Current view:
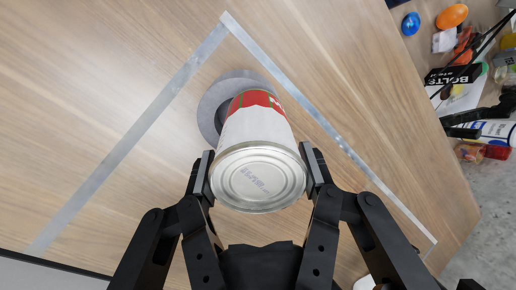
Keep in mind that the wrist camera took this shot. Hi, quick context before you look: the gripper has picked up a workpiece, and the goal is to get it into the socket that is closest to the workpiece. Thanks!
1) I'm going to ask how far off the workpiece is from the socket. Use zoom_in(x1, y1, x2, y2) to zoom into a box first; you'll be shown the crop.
zoom_in(180, 40, 360, 220)
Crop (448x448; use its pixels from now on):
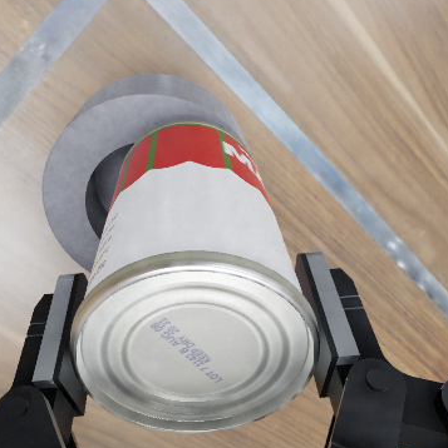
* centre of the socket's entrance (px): (153, 208)
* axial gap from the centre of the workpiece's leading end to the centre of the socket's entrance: 9.7 mm
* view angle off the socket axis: 27°
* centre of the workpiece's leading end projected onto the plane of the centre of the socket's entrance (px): (189, 183)
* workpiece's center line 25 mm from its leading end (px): (190, 218)
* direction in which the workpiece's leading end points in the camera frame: [-0.03, -0.59, 0.81]
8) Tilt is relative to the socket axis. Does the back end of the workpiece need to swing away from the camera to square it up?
No
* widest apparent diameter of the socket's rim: 136 px
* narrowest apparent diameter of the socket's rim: 121 px
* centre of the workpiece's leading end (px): (189, 191)
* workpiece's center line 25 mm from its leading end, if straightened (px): (191, 217)
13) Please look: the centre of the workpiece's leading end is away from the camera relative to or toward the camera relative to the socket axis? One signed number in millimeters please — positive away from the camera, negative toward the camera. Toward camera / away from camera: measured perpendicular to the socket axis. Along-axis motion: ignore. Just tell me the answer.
-14.3
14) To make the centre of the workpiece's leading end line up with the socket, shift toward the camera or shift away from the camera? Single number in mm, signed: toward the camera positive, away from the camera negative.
-14.3
